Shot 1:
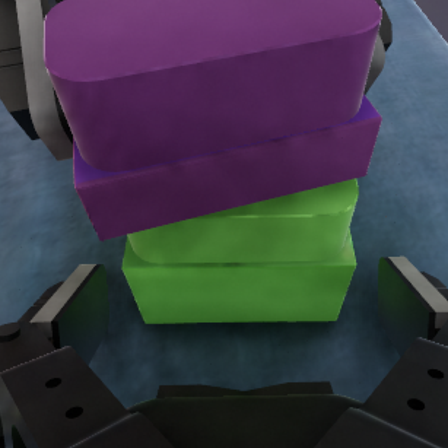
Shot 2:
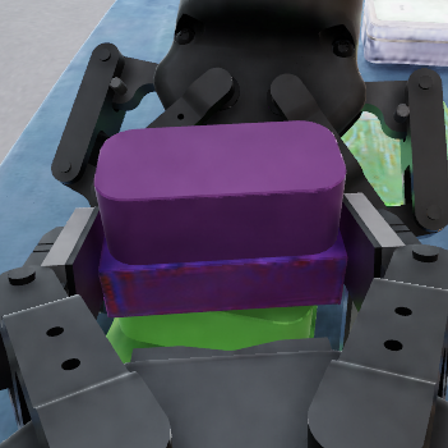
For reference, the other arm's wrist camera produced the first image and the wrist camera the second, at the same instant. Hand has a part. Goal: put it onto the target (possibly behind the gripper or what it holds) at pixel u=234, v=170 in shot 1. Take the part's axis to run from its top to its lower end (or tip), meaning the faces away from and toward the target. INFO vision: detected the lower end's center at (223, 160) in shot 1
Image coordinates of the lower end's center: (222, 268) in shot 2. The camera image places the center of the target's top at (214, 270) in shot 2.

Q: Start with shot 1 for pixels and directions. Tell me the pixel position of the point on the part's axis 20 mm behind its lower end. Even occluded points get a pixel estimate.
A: (219, 98)

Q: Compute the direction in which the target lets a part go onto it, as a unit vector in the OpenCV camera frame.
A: [0.02, 0.66, 0.75]

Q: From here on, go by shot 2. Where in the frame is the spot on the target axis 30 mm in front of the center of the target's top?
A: (211, 194)

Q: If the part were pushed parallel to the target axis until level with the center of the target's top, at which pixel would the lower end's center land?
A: (223, 274)

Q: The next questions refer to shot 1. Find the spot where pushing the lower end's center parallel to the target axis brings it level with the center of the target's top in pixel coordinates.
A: (224, 167)

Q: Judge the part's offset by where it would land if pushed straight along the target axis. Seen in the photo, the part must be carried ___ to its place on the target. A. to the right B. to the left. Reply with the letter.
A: A

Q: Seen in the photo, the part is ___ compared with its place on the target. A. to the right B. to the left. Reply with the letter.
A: B

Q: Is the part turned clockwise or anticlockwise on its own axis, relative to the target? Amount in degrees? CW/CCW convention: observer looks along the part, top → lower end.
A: 16° anticlockwise

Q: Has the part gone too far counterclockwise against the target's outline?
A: Yes

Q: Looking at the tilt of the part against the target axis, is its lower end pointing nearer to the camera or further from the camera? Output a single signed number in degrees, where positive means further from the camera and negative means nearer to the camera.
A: -1

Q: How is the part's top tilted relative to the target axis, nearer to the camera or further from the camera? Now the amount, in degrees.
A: 1° further

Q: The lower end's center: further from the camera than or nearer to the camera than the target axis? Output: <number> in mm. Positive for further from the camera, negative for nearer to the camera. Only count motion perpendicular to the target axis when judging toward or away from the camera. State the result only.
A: 1.0

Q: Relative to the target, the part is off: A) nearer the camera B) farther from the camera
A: B
